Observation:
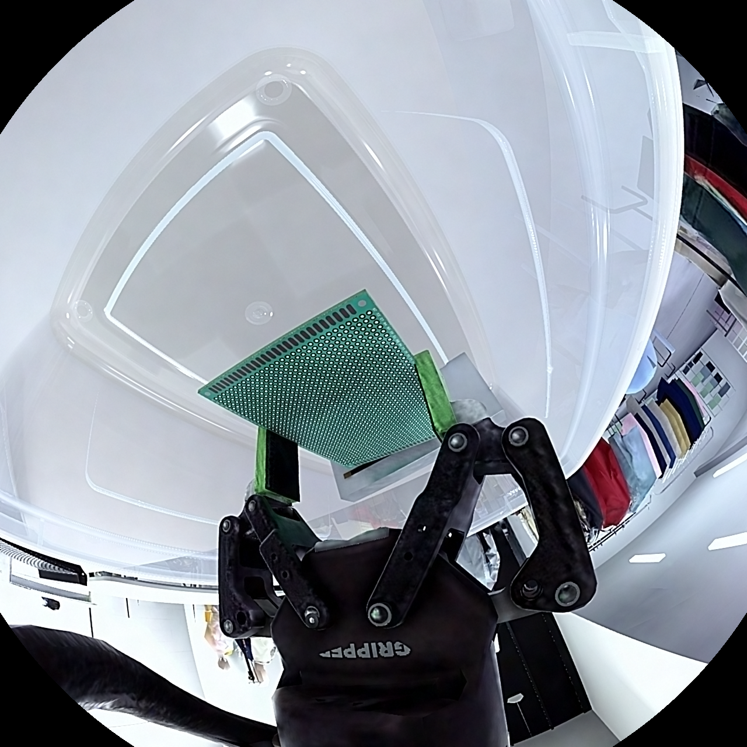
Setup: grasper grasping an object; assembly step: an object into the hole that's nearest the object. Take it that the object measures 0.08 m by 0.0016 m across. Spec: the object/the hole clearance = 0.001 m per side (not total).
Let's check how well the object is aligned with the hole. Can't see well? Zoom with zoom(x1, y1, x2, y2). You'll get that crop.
zoom(230, 270, 530, 570)
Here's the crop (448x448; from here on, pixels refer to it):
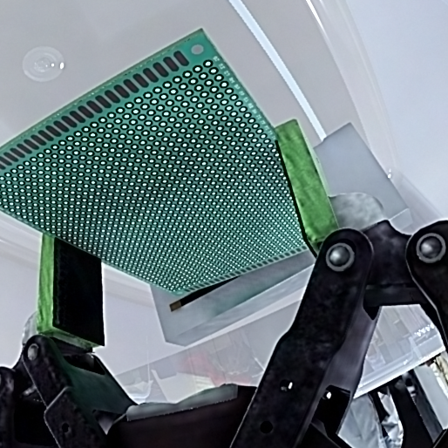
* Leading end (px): (256, 267)
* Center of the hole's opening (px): (253, 264)
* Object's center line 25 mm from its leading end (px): (231, 249)
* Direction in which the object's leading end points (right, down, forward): [0.46, 0.47, 0.75]
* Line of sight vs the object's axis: 28.0°
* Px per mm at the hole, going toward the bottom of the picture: 2.1
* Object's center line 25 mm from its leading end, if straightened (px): (230, 250)
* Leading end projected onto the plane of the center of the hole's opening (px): (265, 273)
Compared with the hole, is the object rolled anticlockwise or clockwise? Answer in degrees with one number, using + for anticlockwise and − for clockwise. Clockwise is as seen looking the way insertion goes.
-8.9
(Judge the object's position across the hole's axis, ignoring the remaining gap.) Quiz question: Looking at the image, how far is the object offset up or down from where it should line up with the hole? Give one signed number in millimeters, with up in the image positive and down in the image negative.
-5 mm
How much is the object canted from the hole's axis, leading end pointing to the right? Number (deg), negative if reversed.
-0.8
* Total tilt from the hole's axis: 0.9°
